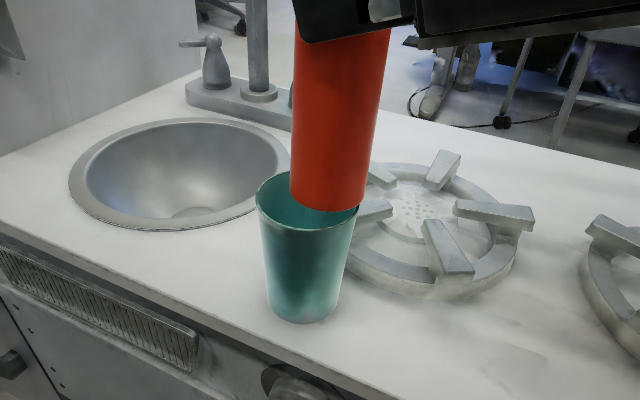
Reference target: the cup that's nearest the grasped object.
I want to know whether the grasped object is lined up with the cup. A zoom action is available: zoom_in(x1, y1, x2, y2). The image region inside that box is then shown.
zoom_in(220, 0, 480, 260)
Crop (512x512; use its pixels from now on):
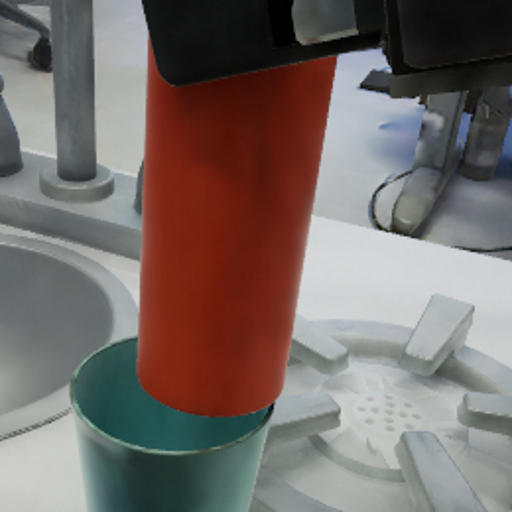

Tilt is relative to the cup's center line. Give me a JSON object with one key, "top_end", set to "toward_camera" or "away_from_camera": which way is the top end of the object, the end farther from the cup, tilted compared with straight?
{"top_end": "away_from_camera"}

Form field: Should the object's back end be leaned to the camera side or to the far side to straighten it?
The back end should be leaned 3.9° to the camera side.
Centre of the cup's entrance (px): [173, 387]
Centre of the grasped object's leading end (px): [210, 377]
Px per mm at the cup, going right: 4.3
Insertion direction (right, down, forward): [-0.06, 0.80, 0.59]
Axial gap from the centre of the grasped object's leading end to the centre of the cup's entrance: 2.0 mm
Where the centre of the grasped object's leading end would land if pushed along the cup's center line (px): [209, 384]
